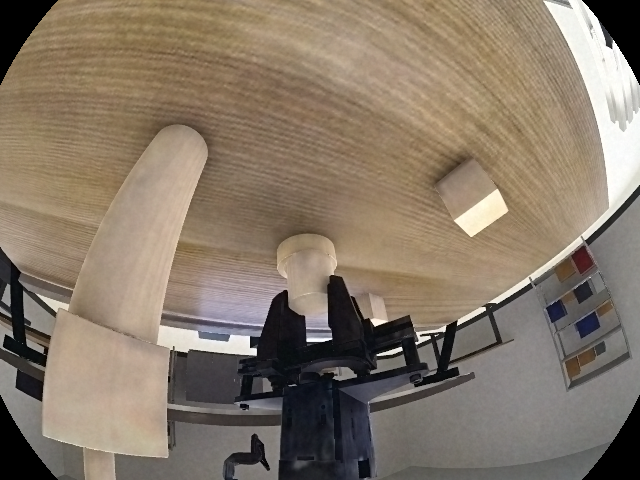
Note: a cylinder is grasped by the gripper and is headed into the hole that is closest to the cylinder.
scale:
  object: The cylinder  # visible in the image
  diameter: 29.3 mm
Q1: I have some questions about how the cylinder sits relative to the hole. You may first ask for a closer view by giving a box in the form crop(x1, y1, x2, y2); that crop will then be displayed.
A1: crop(220, 200, 350, 330)
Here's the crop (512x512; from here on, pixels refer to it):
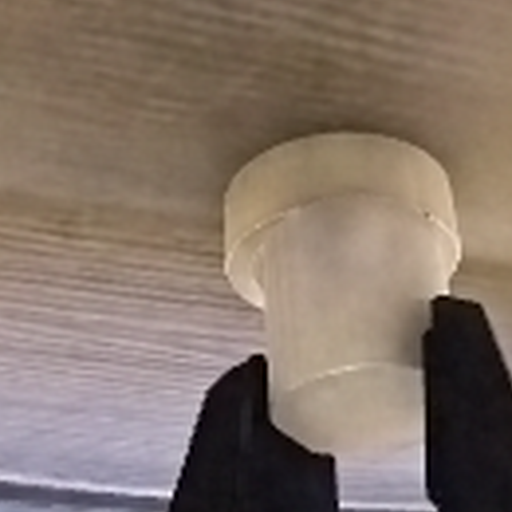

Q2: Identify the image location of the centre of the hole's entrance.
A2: [343, 269]

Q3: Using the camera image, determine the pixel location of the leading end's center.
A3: [351, 251]

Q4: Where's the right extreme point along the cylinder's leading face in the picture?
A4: [438, 242]

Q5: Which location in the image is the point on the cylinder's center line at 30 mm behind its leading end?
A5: [369, 410]

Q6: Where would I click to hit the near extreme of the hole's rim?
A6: [338, 218]

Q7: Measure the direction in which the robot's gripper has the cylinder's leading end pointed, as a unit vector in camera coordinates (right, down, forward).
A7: [-0.11, -0.73, 0.67]

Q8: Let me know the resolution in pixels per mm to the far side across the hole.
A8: 2.8

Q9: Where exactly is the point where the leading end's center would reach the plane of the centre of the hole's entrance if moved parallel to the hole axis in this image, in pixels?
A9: [349, 235]

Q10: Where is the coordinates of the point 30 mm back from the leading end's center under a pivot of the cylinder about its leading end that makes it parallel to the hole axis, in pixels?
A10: [367, 419]

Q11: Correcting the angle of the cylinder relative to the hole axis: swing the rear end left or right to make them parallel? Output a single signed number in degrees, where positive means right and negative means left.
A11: -1

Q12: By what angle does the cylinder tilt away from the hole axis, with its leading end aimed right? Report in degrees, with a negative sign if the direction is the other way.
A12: -1

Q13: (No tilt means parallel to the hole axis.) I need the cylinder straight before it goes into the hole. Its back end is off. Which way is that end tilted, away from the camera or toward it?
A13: Toward the camera.

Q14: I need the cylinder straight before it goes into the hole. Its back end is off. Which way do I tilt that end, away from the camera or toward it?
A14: Away from the camera.

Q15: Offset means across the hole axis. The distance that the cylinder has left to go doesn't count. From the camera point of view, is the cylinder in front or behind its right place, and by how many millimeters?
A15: In front, 11.1 mm

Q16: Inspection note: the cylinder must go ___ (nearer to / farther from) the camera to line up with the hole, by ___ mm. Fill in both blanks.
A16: Farther from, 11.1 mm

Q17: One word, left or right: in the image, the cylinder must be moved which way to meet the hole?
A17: left

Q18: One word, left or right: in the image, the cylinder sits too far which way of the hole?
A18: right

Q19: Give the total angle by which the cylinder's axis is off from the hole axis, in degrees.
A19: 6 degrees
